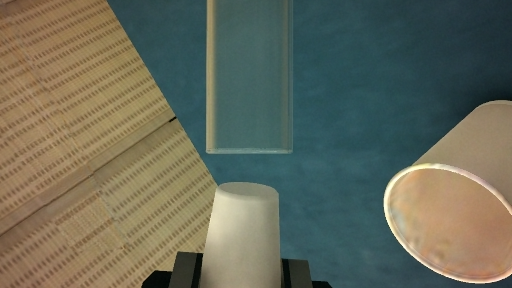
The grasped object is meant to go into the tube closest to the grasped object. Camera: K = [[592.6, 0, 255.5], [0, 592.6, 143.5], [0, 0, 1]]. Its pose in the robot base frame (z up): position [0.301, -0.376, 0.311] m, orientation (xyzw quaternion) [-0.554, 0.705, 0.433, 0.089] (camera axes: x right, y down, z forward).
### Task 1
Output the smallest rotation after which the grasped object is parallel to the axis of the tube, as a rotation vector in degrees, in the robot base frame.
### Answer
[5, 4, 9]

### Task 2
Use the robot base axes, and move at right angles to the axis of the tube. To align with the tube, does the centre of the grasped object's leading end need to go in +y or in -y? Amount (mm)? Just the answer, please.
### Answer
-y, 0.5 mm

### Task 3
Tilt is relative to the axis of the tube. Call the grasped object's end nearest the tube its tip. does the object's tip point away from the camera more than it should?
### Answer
no

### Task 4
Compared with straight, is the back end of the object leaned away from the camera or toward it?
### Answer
Away from the camera

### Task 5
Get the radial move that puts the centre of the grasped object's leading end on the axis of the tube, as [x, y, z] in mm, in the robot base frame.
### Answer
[0.0, -0.5, -0.1]

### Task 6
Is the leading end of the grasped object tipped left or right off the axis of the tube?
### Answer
right

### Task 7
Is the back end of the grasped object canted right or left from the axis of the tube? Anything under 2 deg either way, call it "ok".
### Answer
left

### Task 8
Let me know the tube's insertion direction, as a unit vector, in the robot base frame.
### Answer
[0.85, 0.00, -0.53]

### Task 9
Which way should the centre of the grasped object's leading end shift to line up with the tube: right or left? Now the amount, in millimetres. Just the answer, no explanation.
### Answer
right, 0.4 mm

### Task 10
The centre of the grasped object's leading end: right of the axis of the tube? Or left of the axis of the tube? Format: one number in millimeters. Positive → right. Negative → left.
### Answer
-0.4
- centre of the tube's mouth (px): [249, 153]
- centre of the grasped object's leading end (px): [247, 188]
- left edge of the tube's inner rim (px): [210, 153]
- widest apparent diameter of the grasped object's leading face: 63 px
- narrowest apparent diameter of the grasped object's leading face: 15 px
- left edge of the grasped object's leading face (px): [215, 186]
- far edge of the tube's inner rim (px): [249, 153]
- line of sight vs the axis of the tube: 90 deg
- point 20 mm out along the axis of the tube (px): [249, 236]
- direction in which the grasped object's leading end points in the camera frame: [0.08, -0.98, -0.16]
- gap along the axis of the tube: 8.5 mm
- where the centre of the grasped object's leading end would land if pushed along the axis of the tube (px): [247, 153]
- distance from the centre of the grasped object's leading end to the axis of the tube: 0.5 mm
